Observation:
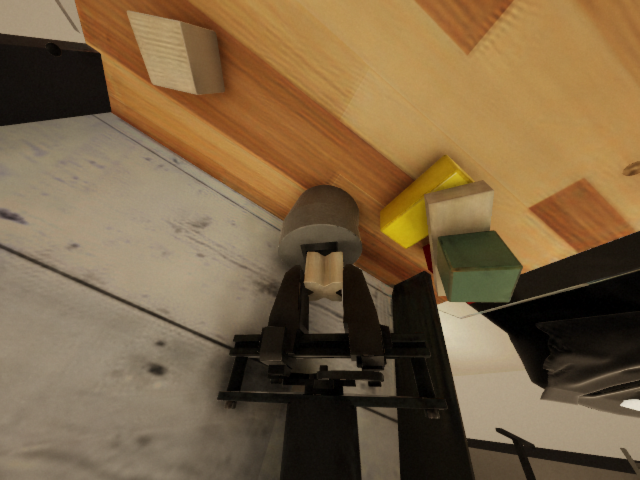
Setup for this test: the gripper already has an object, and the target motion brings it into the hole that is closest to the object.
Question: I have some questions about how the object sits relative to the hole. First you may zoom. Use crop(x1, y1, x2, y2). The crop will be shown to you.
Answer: crop(270, 210, 380, 320)
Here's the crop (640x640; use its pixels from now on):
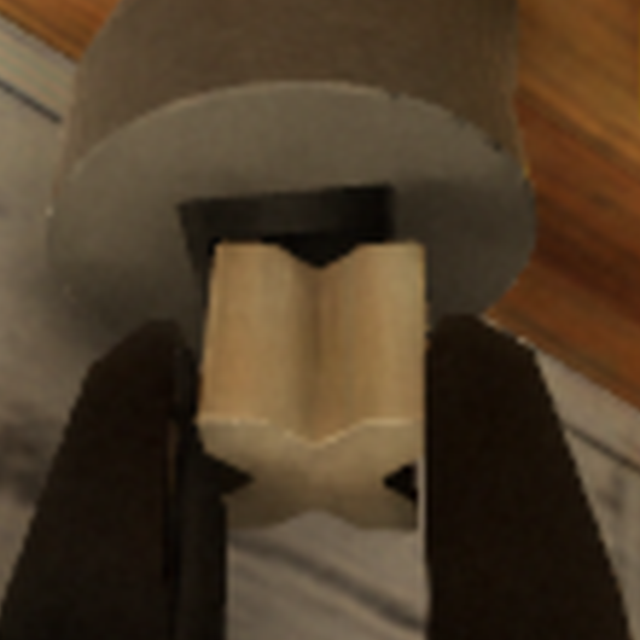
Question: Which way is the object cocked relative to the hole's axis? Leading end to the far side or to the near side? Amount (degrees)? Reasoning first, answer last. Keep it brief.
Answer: If it were straight, the object would be seen about 57° from end-on
It's seen about 52° from end-on
Its rear end leans 57 - 52 = 5° to the near side, so its leading end points to the far side
Final answer: far side, 5°
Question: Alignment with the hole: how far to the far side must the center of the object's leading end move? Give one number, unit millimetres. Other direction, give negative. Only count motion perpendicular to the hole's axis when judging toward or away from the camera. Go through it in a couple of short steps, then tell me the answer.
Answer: Leading end at [318, 304], hole at [293, 256]
Gap along the axis ≈ 11.5 mm
Pushed straight in, it lands at [314, 231]
Its miss has a component of 23.9 px to the near side
Scale that way ≈ 4.38 px/mm
Offset = 23.9 / 4.38 = 5.5 mm
Final answer: 5.5
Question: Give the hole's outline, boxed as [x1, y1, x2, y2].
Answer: [174, 182, 397, 319]
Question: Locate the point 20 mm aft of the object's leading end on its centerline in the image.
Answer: [315, 444]
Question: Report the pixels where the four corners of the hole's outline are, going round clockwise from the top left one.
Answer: [174, 199], [395, 182], [397, 305], [206, 319]
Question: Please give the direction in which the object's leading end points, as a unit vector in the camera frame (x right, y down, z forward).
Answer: [0.04, -0.71, 0.70]
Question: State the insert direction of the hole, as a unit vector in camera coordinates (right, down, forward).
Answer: [-0.03, -0.77, 0.64]
